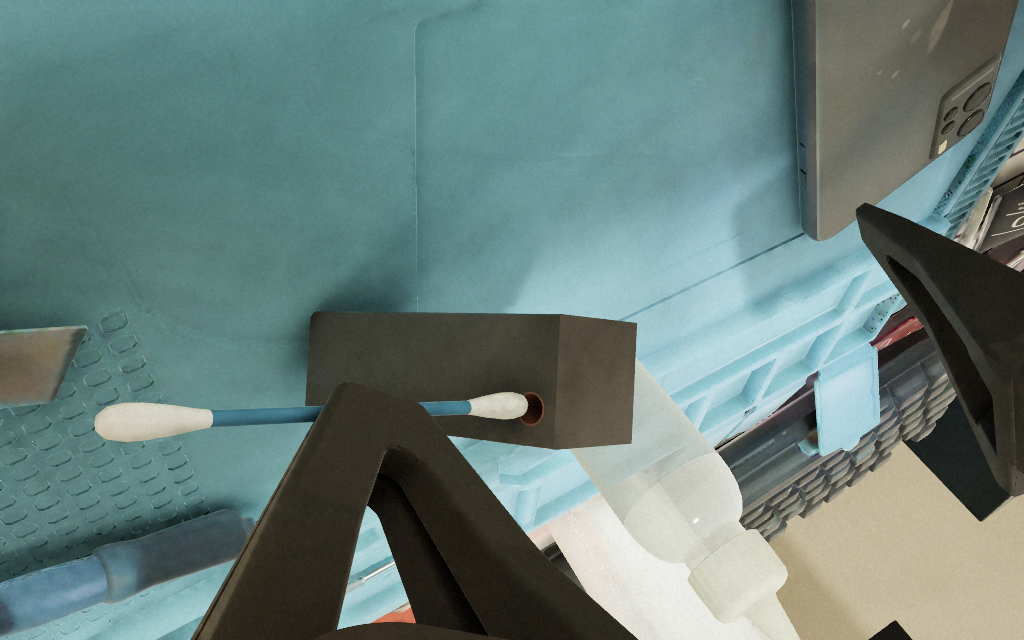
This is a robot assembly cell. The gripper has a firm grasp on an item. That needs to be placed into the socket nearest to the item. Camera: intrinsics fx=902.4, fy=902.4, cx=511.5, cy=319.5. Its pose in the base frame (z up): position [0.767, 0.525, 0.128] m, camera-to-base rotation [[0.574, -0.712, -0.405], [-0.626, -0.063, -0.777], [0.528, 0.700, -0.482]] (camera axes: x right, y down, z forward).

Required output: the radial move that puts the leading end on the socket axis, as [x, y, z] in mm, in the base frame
[-0.5, 0.0, 0.5]

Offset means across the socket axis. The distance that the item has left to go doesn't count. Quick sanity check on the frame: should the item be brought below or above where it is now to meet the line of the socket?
Below

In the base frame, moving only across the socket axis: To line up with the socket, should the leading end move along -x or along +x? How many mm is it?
-x, 0.5 mm

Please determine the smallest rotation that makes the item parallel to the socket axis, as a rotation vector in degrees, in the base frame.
[2, 0, -4]

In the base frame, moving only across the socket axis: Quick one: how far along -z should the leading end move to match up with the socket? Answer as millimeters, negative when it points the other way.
-0.5

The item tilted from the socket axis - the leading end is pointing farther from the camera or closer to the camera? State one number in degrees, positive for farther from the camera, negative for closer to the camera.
-4

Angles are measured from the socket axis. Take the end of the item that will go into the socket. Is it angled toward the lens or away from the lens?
Toward the lens

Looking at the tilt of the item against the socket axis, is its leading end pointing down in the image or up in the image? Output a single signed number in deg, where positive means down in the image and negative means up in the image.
-1
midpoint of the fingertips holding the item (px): (372, 404)
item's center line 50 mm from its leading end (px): (284, 414)
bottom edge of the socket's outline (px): (530, 424)
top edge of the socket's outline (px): (530, 393)
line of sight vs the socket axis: 38 deg
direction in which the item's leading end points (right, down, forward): [0.68, 0.04, 0.73]
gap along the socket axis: 1.7 mm
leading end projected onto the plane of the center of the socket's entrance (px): (530, 404)
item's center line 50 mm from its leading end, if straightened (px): (301, 408)
